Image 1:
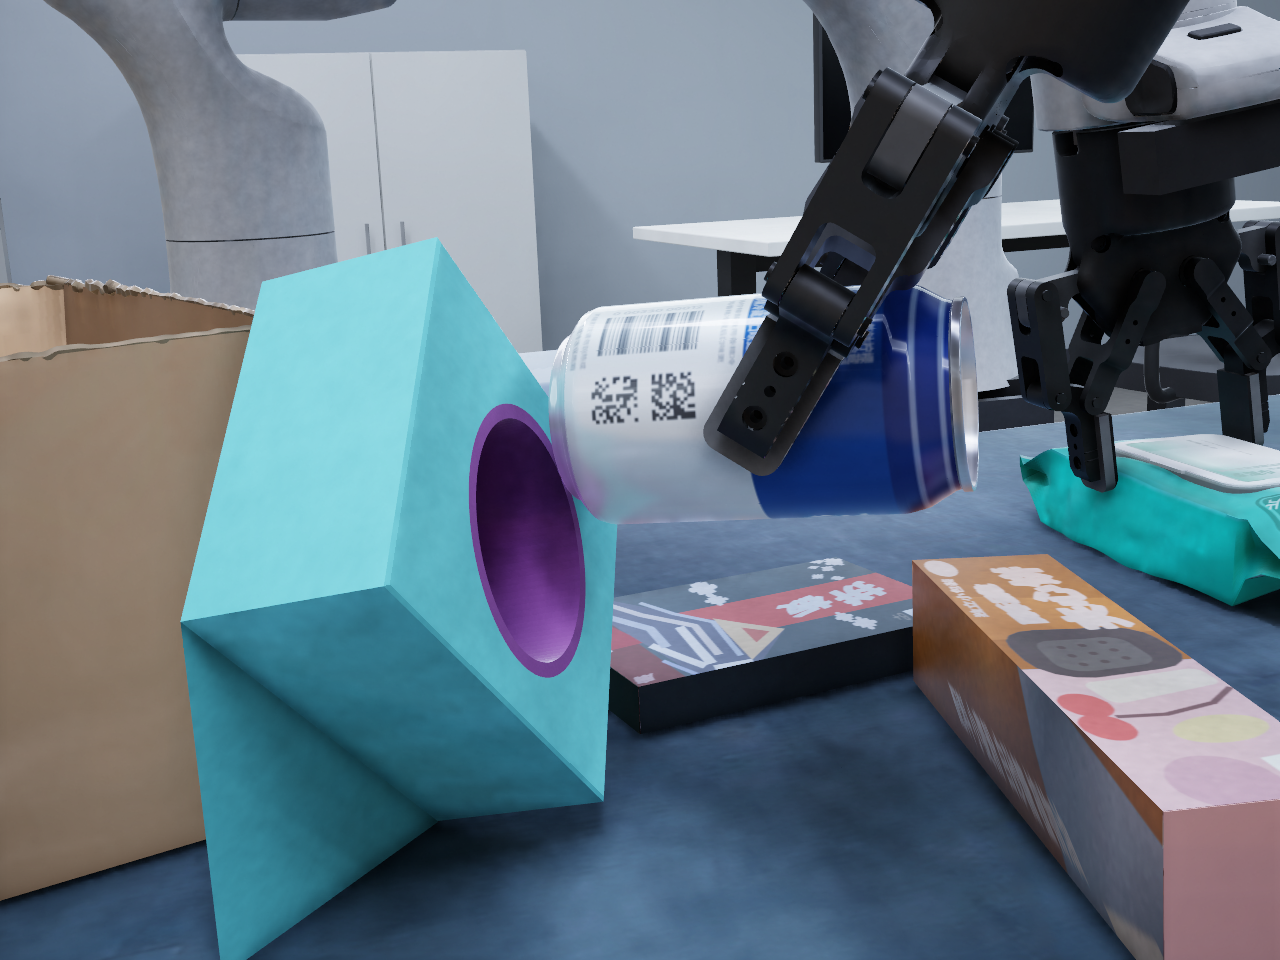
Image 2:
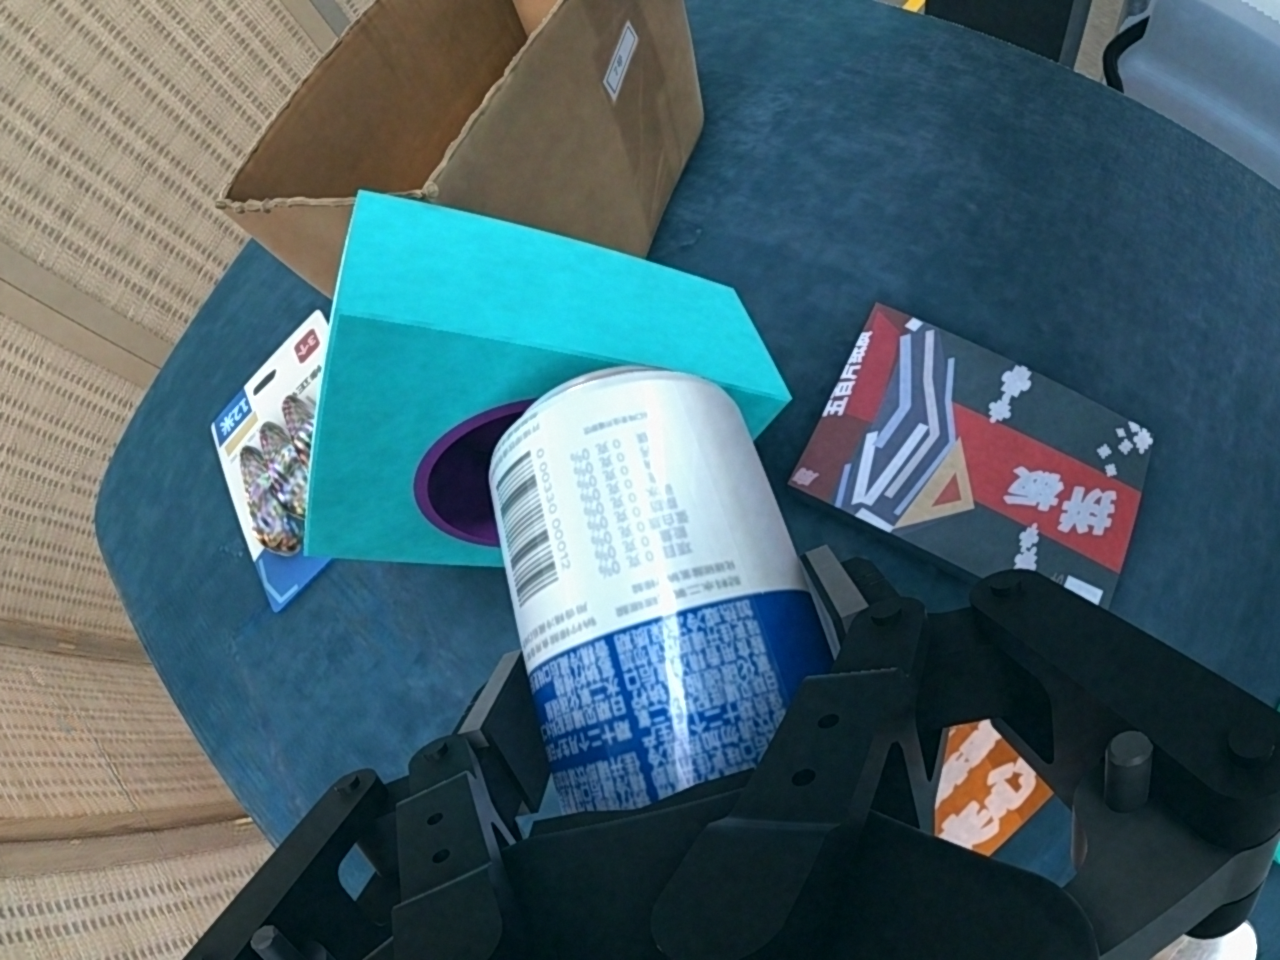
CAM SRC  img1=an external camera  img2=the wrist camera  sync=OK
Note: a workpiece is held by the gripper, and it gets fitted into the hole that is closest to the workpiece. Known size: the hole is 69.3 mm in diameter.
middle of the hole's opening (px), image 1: (531, 539)
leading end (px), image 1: (577, 417)
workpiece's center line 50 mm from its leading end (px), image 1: (741, 407)
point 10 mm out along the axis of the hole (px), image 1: (564, 533)
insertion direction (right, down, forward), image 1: [-0.93, 0.18, 0.31]
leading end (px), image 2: (608, 424)
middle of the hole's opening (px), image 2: (540, 484)
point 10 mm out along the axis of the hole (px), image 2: (545, 511)
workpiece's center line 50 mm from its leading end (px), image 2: (662, 612)
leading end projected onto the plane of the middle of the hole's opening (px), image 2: (599, 393)
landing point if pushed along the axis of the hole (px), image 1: (543, 424)

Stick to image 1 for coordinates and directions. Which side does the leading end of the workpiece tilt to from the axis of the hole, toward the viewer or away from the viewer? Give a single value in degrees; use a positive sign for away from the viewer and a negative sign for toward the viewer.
-0.4

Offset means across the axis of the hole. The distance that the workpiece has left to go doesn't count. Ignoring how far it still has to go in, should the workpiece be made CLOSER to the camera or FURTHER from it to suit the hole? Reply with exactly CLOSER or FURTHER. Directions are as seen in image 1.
CLOSER

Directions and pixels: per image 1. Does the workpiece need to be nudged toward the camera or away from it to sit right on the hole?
Toward it

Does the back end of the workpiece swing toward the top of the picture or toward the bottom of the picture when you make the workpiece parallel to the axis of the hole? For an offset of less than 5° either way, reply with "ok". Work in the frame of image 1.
up

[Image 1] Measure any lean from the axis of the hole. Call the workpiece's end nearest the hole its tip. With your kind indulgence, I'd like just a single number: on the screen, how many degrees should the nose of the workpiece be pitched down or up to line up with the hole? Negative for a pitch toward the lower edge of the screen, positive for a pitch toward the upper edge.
-7.7°
